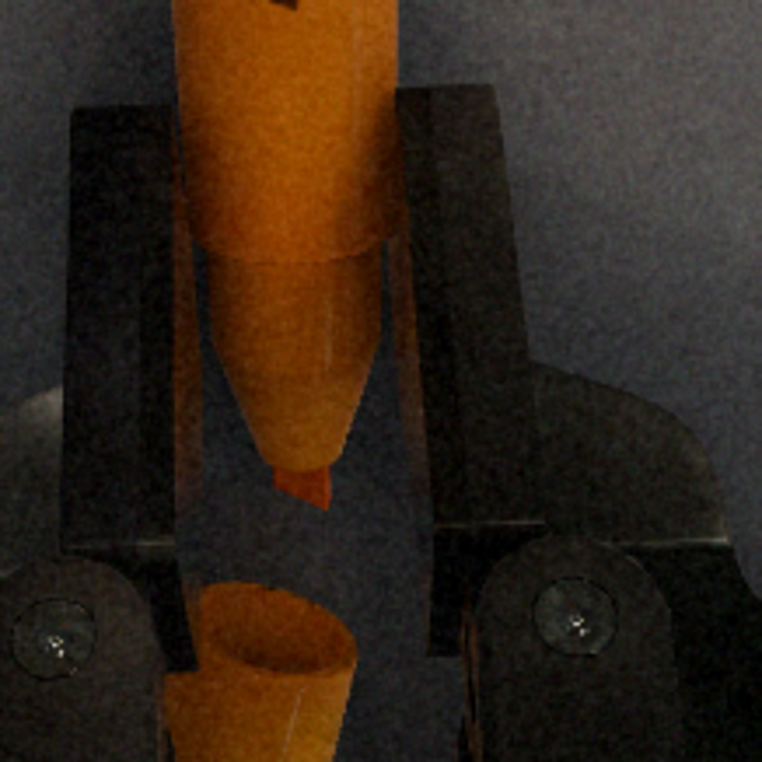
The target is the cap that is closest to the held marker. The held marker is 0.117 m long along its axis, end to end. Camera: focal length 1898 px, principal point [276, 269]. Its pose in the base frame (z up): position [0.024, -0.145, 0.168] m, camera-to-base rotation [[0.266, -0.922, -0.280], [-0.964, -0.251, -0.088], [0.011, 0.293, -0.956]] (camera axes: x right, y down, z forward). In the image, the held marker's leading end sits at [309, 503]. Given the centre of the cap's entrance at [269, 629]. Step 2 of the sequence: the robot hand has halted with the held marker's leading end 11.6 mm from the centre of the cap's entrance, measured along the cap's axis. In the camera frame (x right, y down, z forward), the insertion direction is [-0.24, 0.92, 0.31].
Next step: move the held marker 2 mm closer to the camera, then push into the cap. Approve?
No. Swing the held marker's back end 15° right and 8° farther from the camera, pivoting on its leading end. Then make that move, and slide it straight in.
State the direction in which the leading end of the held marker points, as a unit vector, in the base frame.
[-0.94, -0.30, -0.13]
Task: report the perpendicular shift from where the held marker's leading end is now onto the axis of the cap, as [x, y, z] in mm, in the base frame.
[-0.1, 0.6, 1.7]
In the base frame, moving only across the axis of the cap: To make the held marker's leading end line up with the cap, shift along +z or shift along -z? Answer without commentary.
+z
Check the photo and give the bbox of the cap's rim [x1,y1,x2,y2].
[193, 587, 344, 673]
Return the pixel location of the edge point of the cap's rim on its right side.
[345, 651]
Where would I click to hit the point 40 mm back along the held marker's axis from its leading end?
[293, 56]
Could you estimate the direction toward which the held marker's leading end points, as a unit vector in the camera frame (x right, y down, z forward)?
[0.04, 0.91, 0.41]
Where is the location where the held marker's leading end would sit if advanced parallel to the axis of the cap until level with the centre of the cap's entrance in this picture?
[276, 620]
